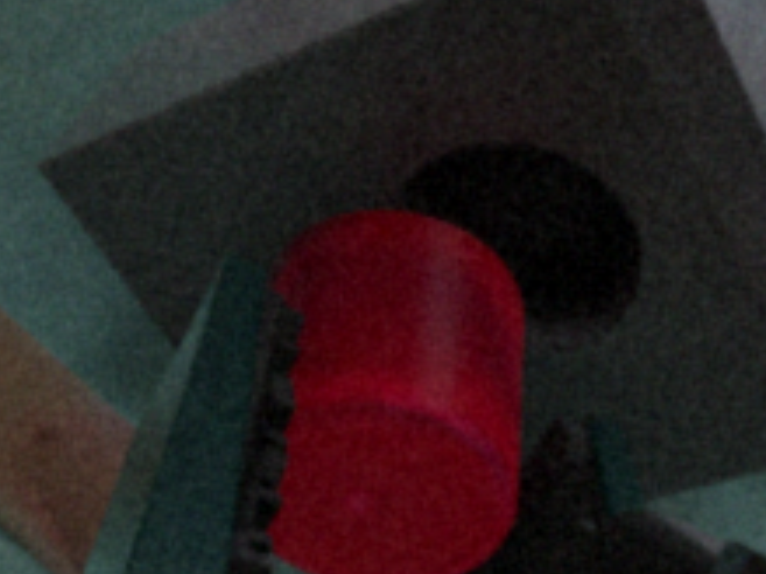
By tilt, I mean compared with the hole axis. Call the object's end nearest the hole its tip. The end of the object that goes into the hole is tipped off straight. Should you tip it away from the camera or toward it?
away
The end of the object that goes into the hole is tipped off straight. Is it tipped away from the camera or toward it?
toward
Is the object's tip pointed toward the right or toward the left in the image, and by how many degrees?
Toward the left, 9°
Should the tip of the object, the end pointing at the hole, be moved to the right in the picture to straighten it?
Yes
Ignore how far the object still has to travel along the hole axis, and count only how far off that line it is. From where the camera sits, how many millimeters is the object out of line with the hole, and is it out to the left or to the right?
10 mm, to the left
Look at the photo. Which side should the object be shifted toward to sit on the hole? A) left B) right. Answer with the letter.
B
